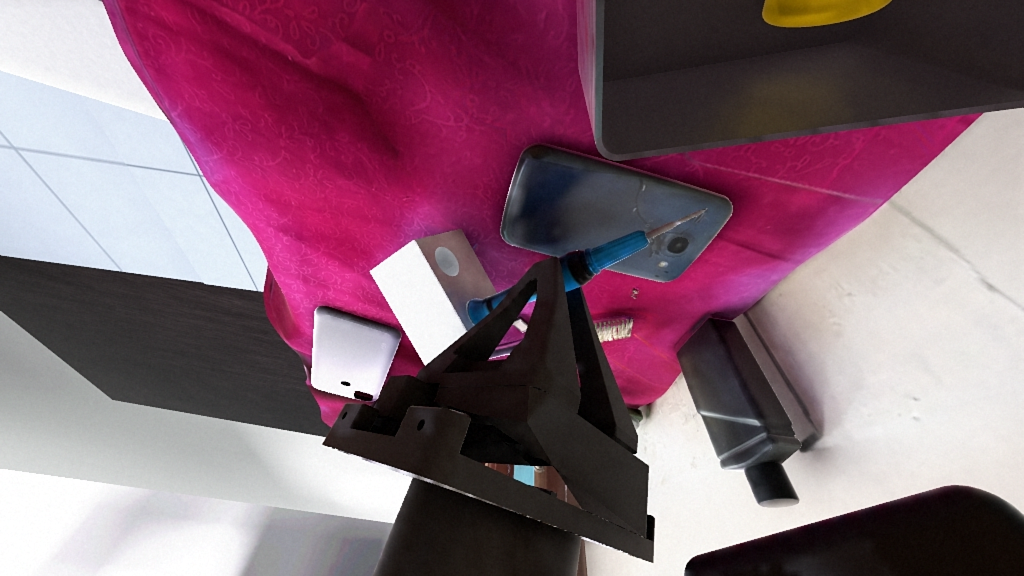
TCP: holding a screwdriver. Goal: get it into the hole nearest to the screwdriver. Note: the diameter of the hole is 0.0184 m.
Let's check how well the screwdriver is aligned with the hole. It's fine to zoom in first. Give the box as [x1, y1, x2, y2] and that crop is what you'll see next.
[450, 260, 550, 360]
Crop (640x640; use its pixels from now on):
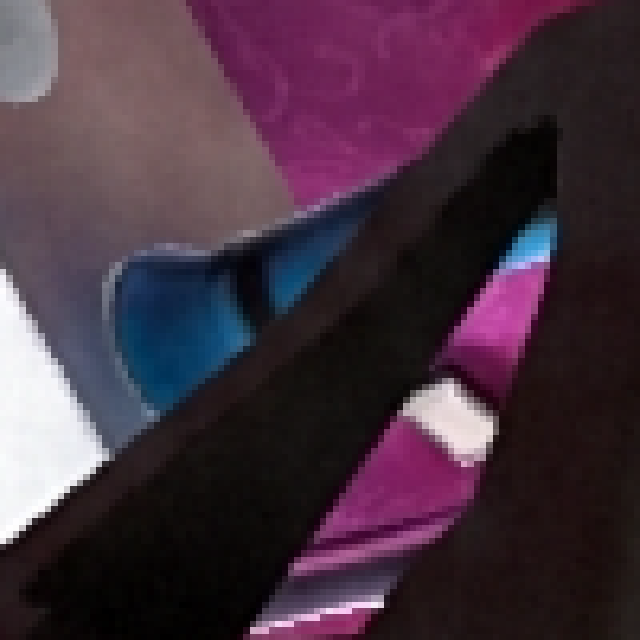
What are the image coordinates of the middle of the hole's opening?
(174, 344)
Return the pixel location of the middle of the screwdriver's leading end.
(176, 344)
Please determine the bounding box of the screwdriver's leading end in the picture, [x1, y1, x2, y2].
[106, 251, 242, 439]
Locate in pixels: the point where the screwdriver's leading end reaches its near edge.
(120, 371)
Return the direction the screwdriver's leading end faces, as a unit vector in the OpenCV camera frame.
[-0.79, 0.37, 0.49]
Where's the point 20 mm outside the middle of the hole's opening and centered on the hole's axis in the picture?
(347, 260)
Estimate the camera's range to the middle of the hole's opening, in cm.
18.9 cm
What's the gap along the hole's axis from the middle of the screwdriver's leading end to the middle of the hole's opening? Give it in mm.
1 mm
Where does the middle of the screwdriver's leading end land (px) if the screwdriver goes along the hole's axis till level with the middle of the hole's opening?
(164, 350)
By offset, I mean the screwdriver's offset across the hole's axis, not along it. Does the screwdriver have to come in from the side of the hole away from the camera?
No
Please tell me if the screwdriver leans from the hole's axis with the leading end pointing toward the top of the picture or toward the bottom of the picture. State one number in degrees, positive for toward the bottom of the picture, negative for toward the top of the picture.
-1
